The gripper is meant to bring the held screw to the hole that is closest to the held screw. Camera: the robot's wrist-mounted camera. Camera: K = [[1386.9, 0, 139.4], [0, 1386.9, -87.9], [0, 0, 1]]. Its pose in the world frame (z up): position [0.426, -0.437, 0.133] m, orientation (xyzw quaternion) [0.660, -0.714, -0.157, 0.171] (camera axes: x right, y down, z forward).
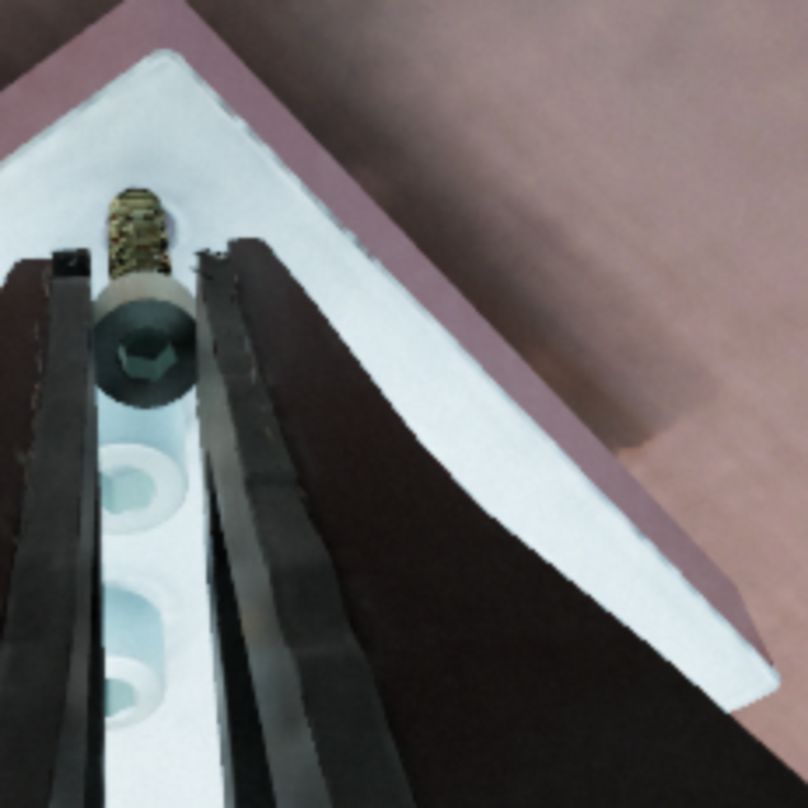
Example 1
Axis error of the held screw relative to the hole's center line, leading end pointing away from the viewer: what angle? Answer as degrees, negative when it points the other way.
16
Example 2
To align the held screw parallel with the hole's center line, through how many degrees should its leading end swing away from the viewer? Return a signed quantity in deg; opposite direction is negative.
-16
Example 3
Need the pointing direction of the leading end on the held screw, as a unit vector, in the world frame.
[-0.27, 0.02, -0.96]
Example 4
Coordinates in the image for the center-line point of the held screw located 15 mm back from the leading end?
[141, 289]
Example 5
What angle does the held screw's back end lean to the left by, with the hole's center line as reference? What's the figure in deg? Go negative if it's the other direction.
-1
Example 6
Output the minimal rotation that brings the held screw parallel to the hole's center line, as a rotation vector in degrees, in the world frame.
[-1, -16, 0]
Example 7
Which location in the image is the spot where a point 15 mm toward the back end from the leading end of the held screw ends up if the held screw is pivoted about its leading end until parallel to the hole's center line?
[141, 335]
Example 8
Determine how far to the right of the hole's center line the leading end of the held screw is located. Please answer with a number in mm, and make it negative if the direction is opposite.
-0.3
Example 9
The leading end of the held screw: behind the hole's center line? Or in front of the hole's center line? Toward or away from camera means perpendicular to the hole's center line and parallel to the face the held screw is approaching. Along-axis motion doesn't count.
In front
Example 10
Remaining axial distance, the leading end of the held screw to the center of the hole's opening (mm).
4.0 mm
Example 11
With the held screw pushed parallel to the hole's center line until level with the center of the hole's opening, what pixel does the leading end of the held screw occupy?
[133, 178]
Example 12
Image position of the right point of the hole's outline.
[176, 230]
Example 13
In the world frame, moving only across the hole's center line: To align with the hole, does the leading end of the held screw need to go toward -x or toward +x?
-x
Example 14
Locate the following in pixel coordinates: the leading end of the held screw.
[134, 207]
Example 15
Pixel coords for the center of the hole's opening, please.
[139, 232]
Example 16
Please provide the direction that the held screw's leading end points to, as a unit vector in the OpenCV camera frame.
[-0.04, -0.19, 0.98]
